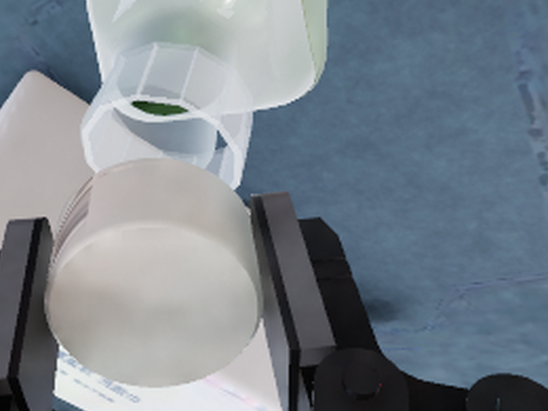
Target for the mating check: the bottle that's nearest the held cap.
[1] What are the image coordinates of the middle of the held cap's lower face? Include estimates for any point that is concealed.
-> [154, 244]
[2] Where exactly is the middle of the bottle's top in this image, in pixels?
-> [160, 158]
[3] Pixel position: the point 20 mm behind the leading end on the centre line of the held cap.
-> [153, 313]
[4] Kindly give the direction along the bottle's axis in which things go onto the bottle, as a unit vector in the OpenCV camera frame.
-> [0.24, -0.71, 0.66]
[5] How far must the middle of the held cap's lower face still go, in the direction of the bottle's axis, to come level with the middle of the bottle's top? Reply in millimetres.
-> 14 mm
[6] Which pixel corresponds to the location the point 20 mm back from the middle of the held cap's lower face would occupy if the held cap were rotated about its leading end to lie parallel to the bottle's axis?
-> [128, 332]
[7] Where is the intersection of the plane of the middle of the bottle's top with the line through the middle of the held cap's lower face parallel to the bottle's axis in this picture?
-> [170, 190]
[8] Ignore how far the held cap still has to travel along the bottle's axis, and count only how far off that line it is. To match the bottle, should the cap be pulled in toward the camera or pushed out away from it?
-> Pulled in
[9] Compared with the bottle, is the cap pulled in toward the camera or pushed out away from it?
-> Pushed out
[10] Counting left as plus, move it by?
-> 4 mm
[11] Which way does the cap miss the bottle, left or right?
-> right
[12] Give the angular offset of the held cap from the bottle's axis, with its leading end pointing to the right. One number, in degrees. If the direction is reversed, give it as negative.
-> -8.6
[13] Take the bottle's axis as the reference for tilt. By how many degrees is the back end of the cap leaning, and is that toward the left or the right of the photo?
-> 8.6°, toward the right.
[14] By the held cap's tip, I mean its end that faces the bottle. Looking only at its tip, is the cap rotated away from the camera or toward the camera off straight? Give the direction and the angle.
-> Away from the camera, 19.4°
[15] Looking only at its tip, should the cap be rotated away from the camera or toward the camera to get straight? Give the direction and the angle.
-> Toward the camera, 19.4°
